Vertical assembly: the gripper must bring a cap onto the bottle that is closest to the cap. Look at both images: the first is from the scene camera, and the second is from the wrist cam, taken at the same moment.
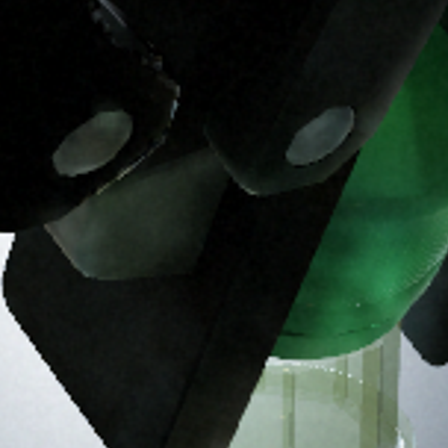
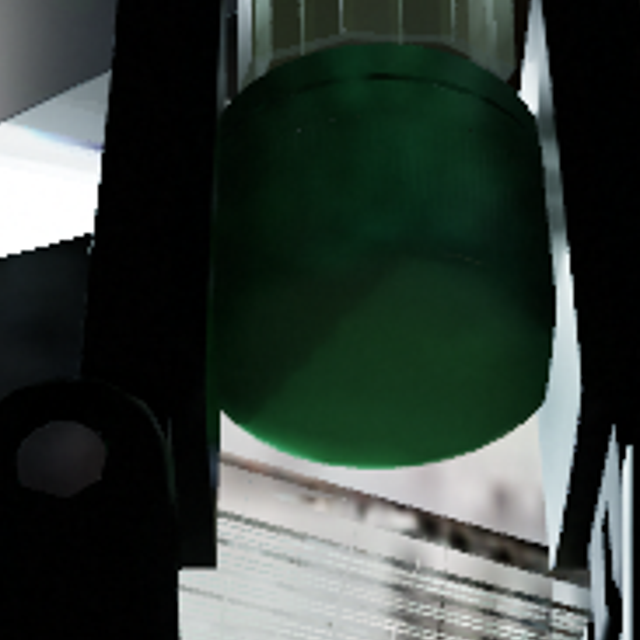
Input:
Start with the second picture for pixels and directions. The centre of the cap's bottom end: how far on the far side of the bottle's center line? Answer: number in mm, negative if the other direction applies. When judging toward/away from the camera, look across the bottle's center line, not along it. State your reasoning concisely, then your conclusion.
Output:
The second picture: leading end at [375, 167], bottle at [375, 81]
The first picture: leading end at [270, 231], bottle at [273, 303]
Let g be the gap along the axis, d the offset away from the second picture's camera, and s the offset to the right in the second picture
s ≈ -0.2 mm
In the second picture it looks 6.2 mm out along the axis: 0.94 g + 0.34 d = 6.2
In the first picture it looks -0.3 mm across the axis (right is positive): -0.66 d - 0.75 s = -0.3
Solving: g = 6.3 mm, d = 0.7 mm
Answer: 0.7

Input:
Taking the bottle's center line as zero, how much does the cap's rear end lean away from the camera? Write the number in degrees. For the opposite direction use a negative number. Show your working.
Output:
If it were straight, the cap would be seen about 72° from end-on
It's seen about 46° from end-on
Its rear end leans 72 - 46 = 26° nearer to the camera, so its leading end points further from the camera
Answer: -26
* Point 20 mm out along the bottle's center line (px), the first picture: [275, 80]
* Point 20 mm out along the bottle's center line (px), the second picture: [383, 347]
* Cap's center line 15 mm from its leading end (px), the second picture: [381, 326]
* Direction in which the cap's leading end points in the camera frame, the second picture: [-0.03, -0.68, 0.73]
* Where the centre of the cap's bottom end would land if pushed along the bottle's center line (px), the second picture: [373, 84]
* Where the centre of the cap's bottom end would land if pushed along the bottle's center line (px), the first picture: [270, 299]
